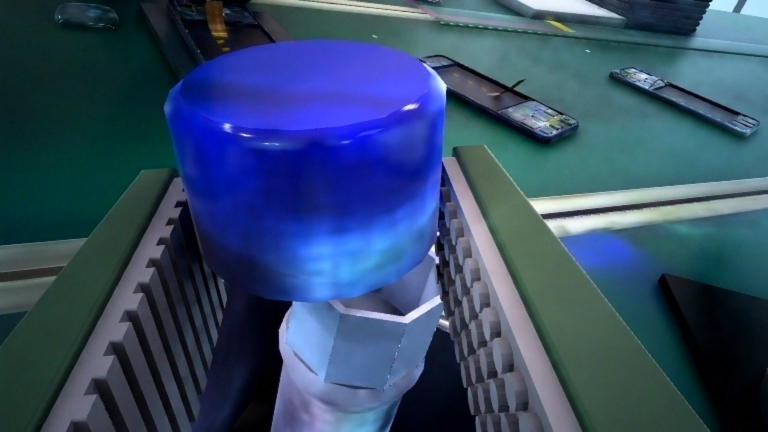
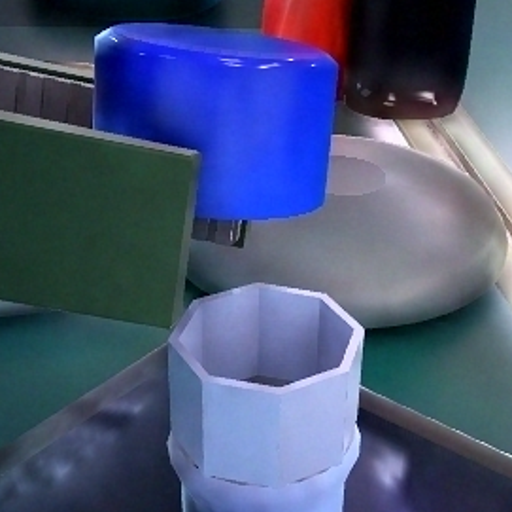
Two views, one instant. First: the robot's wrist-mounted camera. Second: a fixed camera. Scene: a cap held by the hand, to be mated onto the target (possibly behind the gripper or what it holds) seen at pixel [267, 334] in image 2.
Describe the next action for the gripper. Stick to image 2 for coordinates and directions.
Tilt the cap's top 4 deg to the left and 13 deg toward the viewer, pivoting on its bottom. Shift the cap 8 mm to the right and 15 mm toward the viewer. Then guide it straight on.
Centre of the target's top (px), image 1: [374, 265]
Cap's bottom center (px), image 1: [320, 220]
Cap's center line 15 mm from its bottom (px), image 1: [312, 125]
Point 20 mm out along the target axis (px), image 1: [400, 173]
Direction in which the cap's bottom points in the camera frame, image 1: [0.01, 0.82, 0.57]
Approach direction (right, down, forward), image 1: [-0.22, 0.80, 0.55]
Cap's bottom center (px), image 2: [211, 186]
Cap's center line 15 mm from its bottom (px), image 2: [218, 86]
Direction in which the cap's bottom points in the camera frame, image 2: [-0.14, 0.93, 0.33]
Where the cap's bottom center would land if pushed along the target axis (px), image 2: [212, 280]
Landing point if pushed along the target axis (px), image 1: [304, 302]

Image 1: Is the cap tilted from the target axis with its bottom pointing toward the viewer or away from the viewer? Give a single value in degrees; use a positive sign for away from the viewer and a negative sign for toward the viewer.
1

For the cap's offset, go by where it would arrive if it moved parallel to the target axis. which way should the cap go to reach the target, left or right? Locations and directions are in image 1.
right
